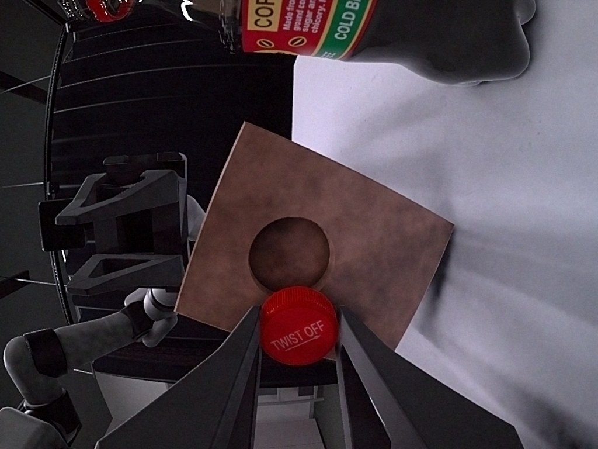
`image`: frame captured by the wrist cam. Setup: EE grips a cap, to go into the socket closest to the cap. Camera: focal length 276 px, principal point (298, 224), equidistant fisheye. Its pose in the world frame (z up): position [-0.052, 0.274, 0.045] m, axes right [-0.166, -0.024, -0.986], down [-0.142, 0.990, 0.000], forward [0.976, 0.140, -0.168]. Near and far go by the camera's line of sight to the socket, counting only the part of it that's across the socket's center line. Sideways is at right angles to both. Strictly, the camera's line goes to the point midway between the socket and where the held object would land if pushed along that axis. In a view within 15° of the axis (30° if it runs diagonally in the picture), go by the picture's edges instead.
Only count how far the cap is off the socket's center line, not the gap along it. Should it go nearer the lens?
Yes
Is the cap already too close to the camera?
No
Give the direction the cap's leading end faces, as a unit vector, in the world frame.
[0.99, -0.07, -0.13]
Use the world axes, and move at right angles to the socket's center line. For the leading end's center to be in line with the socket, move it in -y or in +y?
-y
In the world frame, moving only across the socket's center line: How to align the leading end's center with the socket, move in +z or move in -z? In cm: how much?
+z, 0.2 cm
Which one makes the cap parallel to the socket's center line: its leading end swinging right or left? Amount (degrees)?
Left, 8°
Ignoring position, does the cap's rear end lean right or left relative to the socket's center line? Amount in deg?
Left, 8°
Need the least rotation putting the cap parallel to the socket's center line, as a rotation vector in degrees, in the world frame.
[0, -7, 4]
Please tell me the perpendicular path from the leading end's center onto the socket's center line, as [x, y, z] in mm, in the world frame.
[0.0, -23.2, 1.6]
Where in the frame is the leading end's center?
(297, 319)
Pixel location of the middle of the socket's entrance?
(292, 260)
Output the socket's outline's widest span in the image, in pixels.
88 px
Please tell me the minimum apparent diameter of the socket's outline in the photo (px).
83 px
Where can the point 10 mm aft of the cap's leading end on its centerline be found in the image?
(298, 333)
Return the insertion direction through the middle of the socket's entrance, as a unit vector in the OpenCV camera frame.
[-0.17, -0.14, 0.98]
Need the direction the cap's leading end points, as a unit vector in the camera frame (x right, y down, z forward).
[-0.04, -0.21, 0.98]
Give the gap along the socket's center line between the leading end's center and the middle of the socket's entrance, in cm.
0.5 cm
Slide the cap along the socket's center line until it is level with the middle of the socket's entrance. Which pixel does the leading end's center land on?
(295, 314)
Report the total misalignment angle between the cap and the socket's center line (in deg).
8°
